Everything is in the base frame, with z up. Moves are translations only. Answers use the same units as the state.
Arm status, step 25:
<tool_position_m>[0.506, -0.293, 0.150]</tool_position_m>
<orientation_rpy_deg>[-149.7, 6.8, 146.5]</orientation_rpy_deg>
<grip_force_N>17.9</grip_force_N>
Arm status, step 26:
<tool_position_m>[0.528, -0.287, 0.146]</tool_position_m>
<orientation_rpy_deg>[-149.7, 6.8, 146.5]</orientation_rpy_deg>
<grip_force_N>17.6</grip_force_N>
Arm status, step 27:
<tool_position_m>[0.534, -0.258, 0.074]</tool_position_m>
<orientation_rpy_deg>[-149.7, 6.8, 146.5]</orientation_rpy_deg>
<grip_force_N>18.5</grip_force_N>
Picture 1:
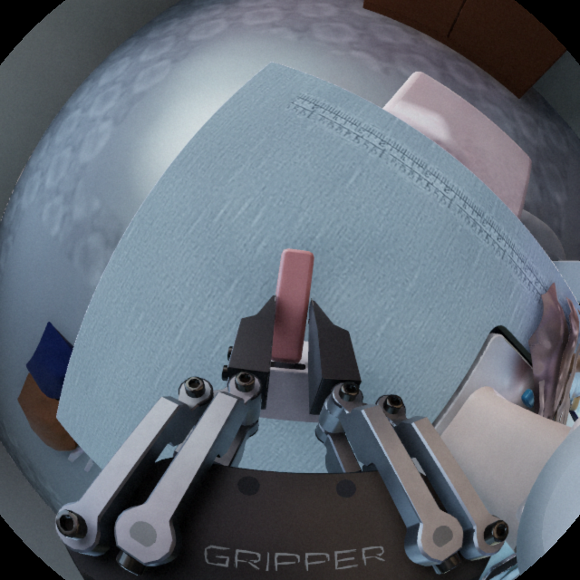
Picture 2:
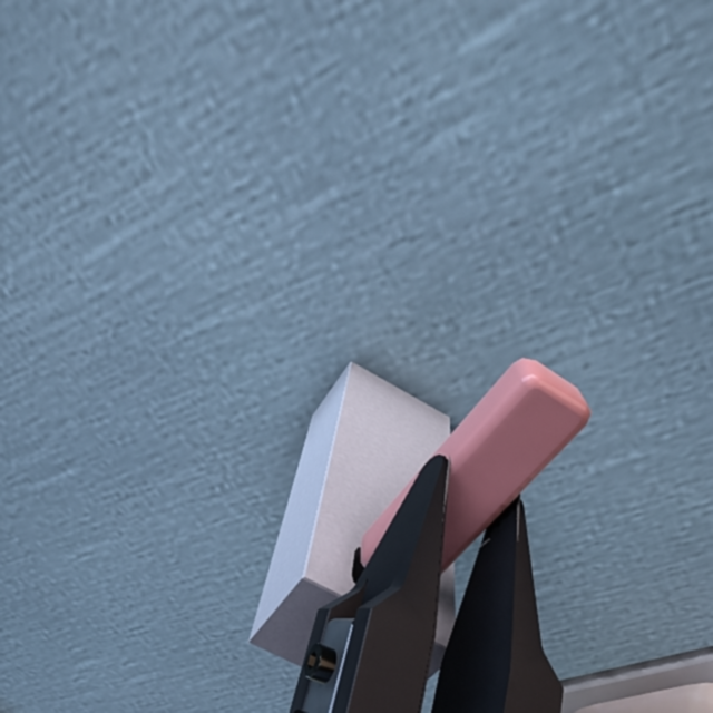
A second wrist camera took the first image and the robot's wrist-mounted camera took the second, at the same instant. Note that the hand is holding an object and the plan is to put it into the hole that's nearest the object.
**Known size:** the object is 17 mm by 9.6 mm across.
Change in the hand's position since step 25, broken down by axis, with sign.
[0.028, 0.035, -0.076]
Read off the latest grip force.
18.5 N
